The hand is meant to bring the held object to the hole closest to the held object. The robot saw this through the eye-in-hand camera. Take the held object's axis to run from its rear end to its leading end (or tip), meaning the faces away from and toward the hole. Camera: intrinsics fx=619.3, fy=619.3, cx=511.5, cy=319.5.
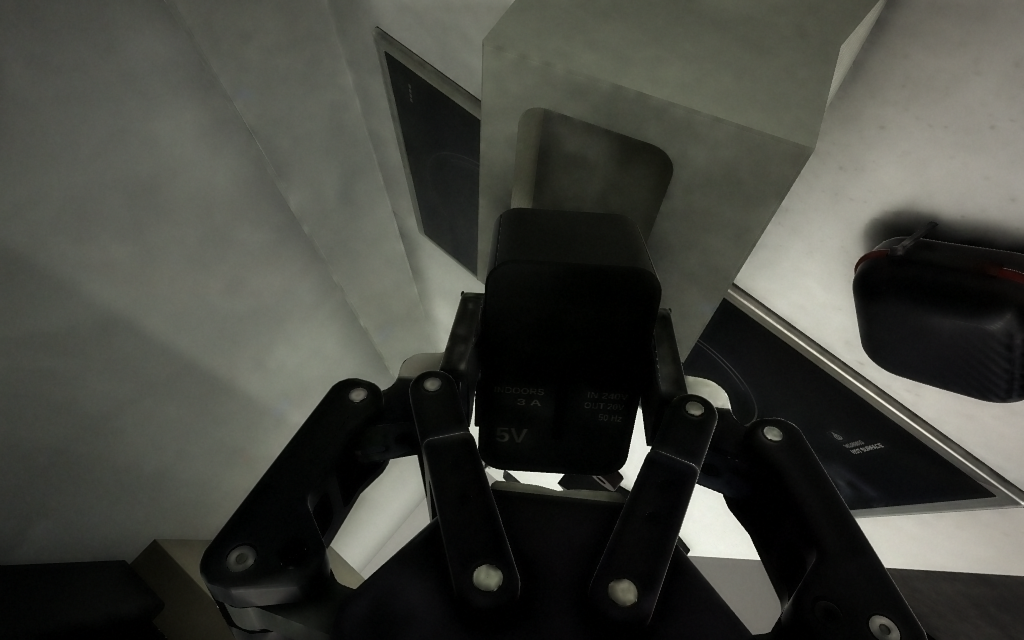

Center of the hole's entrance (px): (578, 216)
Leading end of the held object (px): (557, 312)
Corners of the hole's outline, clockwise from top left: (520, 99), (680, 154), (622, 306), (506, 260)
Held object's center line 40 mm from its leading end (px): (562, 380)
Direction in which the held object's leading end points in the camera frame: [0.03, -0.51, 0.86]
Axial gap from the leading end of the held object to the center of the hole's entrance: 23.8 mm
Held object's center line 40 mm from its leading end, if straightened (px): (511, 407)
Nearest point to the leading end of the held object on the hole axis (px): (552, 266)
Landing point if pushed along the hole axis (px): (581, 263)
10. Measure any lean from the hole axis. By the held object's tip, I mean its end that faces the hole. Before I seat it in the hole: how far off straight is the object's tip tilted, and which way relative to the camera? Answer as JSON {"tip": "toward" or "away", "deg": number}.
{"tip": "away", "deg": 30}
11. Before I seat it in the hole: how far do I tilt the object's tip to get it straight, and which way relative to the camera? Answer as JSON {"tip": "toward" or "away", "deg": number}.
{"tip": "toward", "deg": 30}
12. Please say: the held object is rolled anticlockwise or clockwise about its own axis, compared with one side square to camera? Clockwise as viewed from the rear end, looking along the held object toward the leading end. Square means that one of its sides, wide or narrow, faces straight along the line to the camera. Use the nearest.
Clockwise
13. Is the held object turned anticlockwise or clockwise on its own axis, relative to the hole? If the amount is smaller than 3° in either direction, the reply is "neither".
Anticlockwise
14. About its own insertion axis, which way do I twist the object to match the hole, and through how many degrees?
Clockwise, through 6 degrees.
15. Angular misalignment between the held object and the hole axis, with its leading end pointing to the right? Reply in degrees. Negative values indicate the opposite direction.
-14
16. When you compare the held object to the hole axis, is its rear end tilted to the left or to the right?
Right
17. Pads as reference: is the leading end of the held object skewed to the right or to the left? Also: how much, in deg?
Left, 4°
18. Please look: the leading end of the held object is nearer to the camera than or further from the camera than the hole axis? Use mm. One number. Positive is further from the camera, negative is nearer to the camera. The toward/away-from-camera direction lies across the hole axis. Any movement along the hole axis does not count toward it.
22.0
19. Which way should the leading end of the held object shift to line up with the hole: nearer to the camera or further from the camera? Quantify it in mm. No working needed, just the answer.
Nearer, 22.0 mm
